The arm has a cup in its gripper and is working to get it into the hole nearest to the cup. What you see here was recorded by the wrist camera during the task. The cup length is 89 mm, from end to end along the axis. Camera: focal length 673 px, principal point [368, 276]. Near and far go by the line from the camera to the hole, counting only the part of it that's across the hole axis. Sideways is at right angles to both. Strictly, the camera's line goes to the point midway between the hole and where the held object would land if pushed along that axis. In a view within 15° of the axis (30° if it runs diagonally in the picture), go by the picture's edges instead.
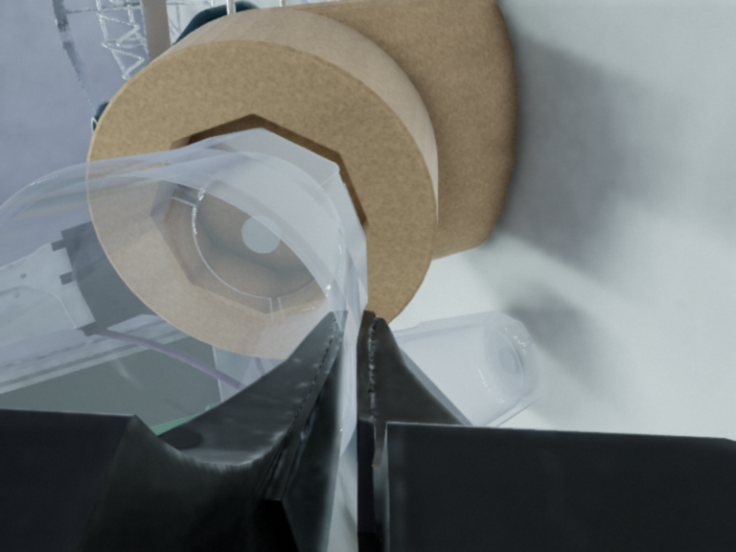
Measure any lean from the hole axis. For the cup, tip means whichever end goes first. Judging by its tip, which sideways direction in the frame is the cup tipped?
Right

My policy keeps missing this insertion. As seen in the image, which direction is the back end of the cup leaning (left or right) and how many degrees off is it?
Left, 6 degrees

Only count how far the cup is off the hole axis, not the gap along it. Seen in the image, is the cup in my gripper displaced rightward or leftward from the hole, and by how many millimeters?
Rightward, 2.4 mm

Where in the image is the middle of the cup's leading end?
[264, 231]

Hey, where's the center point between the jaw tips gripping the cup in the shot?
[354, 305]

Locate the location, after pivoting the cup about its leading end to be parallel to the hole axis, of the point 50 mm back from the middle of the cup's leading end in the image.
[222, 322]

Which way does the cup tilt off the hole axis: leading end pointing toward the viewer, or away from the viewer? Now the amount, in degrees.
Away, 9°

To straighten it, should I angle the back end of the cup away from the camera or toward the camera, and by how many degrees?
Away from the camera, 9 degrees

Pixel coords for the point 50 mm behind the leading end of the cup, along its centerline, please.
[215, 292]

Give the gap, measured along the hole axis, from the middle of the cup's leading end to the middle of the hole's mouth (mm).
8.5 mm

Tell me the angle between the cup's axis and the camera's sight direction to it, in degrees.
24°

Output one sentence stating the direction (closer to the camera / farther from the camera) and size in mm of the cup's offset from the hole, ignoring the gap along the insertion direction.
The cup is 3.0 mm closer to the camera.

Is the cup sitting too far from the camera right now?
No

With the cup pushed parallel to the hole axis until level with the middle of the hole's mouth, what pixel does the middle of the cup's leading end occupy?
[269, 218]

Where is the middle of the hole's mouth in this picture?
[259, 222]

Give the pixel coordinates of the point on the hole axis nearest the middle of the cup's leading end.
[253, 234]
